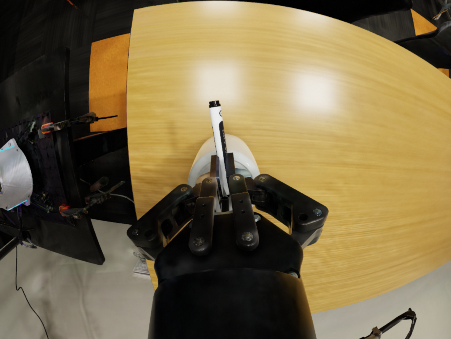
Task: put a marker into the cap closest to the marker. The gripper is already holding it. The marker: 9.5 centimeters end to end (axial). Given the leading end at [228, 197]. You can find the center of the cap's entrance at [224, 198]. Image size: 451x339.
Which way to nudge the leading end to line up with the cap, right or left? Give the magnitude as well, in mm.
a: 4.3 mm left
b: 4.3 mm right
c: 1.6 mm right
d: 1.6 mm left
a
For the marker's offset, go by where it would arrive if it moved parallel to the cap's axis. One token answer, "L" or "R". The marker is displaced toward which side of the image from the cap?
R
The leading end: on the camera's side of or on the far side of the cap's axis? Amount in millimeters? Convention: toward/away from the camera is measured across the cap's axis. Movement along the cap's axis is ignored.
Hard to tell from this view: somewhere between 10.0 mm to the camera's side and 1.0 mm to the far side. A closer look or another angle would help.
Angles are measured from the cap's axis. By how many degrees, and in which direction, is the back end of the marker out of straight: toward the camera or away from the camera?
5°, toward the camera
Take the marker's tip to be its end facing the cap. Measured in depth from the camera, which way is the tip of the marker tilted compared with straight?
Away from the camera
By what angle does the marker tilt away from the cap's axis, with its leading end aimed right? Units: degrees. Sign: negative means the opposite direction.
7
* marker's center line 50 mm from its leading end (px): [221, 149]
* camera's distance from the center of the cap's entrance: 21.0 cm
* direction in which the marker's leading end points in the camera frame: [0.14, 0.93, 0.35]
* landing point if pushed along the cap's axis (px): [228, 200]
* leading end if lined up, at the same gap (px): [224, 194]
